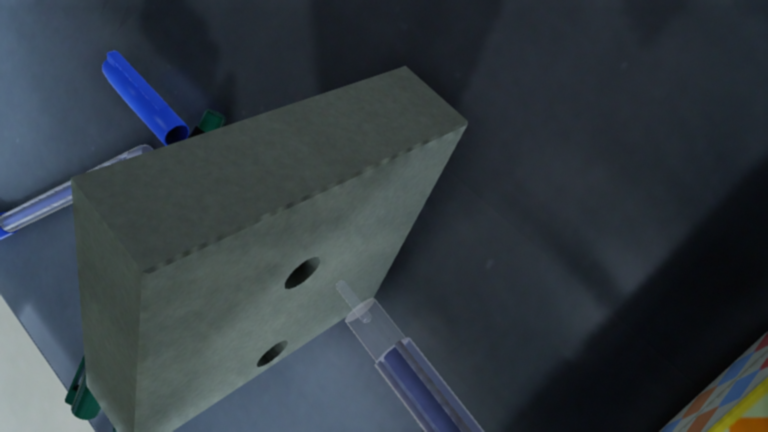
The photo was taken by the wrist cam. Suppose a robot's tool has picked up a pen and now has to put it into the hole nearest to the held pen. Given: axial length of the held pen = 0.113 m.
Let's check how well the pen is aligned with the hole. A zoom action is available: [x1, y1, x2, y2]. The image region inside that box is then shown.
[180, 130, 470, 420]
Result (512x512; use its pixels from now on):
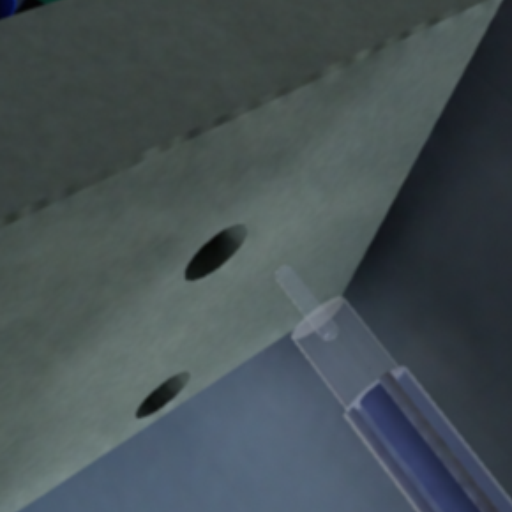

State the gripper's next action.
Swing the pen's back end 4.0° right, pivoting on its leading end. Move the pen 4.5 mm left and 10.5 mm to the far side. Then slide it straight in.
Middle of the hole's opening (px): (216, 252)
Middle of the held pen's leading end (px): (279, 268)
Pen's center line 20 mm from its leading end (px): (383, 401)
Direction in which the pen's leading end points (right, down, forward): [-0.61, -0.71, 0.35]

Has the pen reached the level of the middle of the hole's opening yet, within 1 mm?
No
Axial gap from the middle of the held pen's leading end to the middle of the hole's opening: 10.5 mm
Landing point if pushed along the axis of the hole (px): (224, 206)
